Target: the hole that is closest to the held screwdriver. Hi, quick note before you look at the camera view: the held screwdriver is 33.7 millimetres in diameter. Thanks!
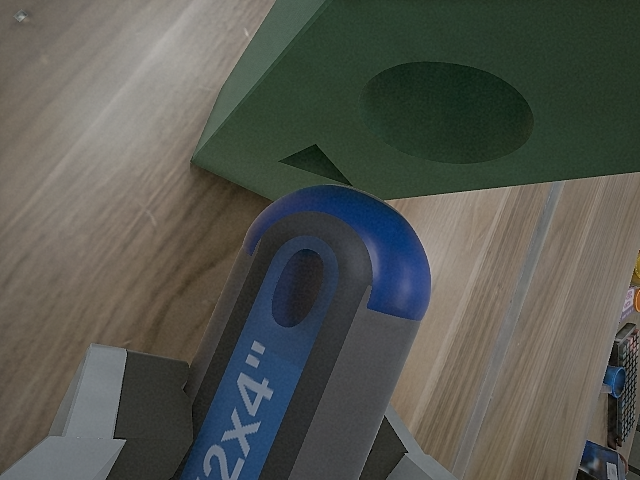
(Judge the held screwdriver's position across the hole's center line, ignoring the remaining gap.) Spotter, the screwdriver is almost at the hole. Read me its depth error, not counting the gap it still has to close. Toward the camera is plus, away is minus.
+7.2 mm
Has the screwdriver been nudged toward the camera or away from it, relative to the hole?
Toward it
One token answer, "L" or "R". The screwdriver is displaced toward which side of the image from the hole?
L
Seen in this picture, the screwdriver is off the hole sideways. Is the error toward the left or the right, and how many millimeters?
Toward the left, 8.9 mm
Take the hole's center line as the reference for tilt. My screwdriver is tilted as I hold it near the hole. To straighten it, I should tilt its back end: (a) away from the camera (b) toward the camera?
b
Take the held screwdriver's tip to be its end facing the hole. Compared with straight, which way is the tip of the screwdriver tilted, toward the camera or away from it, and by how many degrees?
Toward the camera, 5°
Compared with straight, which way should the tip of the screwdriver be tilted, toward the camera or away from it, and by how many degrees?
Away from the camera, 5°
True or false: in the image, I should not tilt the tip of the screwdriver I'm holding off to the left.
False
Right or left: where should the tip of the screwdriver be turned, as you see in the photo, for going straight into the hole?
left
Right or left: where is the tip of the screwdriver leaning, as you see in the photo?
right
